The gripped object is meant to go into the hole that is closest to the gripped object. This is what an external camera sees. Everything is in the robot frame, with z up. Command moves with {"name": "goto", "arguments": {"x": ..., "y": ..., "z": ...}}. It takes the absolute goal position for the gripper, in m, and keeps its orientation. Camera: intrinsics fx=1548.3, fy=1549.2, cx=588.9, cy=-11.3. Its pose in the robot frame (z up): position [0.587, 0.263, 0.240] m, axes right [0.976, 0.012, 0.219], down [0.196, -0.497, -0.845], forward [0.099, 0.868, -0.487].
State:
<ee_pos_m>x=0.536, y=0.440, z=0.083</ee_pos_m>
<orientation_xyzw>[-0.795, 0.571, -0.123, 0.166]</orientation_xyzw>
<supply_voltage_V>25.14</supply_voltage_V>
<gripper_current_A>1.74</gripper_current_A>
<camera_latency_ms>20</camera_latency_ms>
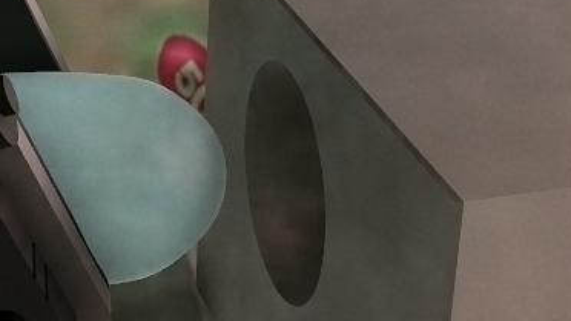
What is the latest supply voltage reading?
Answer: 25.14 V

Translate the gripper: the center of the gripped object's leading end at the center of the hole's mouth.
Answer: {"name": "goto", "arguments": {"x": 0.545, "y": 0.437, "z": 0.086}}
